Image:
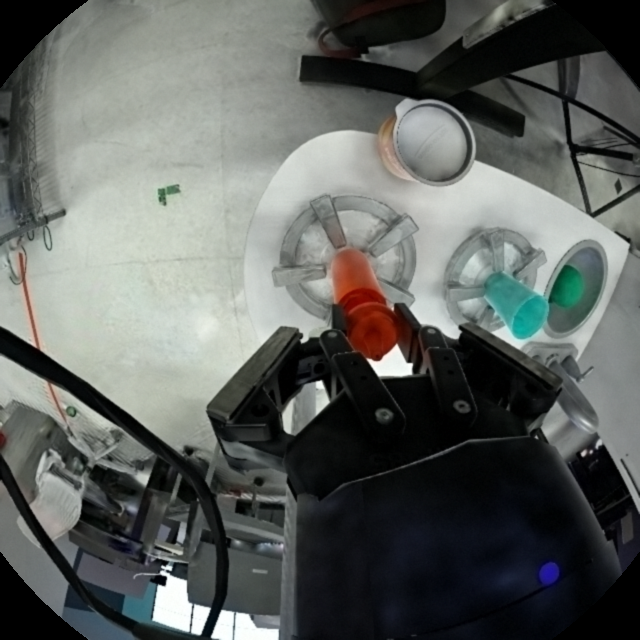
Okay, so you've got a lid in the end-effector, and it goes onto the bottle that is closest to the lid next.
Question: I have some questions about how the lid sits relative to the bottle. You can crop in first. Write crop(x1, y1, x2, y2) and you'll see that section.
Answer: crop(300, 260, 440, 400)
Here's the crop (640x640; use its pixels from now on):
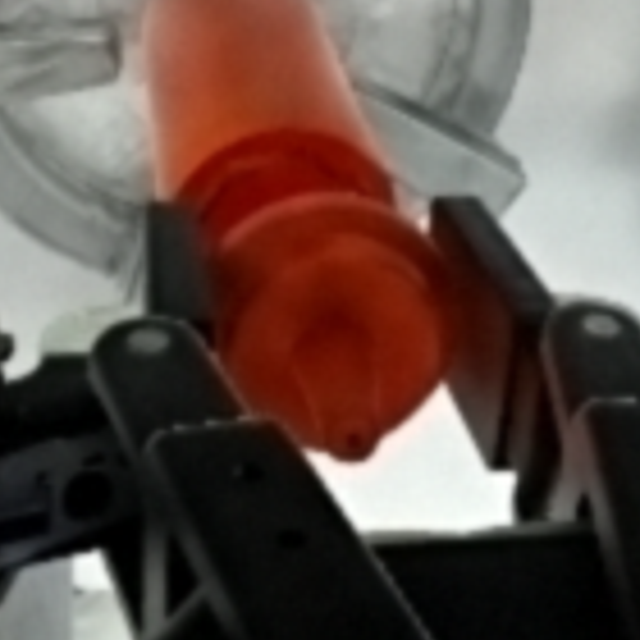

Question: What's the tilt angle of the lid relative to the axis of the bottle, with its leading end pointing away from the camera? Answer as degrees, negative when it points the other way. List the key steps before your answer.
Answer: If it were straight, the lid would be seen about 36° from end-on
It's seen about 27° from end-on
Its back end leans 36 - 27 = 9° closer to the camera, so its leading end points farther from the camera
Answer: 9
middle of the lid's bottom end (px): (322, 316)
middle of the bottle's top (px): (285, 248)
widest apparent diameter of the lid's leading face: 266 px
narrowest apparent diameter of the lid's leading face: 237 px
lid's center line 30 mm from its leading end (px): (362, 431)
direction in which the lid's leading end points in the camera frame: [0.02, -0.39, 0.92]
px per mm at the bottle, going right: 6.9
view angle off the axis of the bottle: 33°
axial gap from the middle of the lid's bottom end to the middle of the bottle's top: 18.1 mm
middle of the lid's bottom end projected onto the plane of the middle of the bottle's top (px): (300, 245)
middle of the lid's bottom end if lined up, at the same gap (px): (305, 319)
